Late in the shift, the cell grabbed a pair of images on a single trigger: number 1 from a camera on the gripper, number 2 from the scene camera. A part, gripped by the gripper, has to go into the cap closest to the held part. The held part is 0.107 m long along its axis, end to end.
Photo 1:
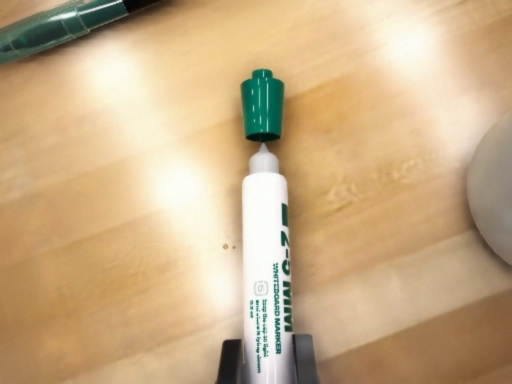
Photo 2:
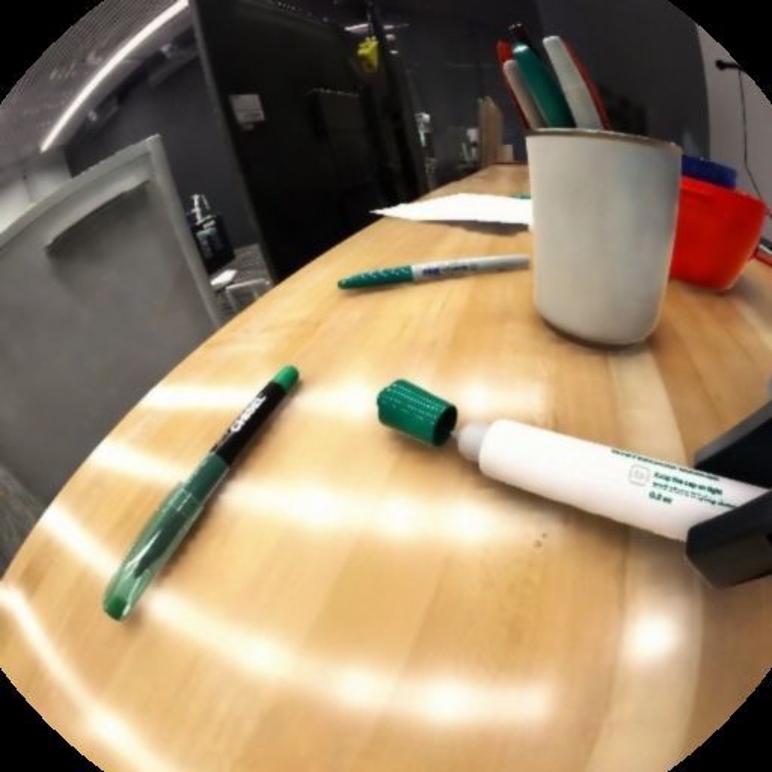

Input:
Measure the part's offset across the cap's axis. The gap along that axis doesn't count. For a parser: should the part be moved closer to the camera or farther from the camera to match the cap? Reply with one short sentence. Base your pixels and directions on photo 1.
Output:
It should be moved closer to the camera.
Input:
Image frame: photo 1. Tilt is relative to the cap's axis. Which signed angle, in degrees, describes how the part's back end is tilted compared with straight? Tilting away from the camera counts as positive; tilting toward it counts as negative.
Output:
-9°
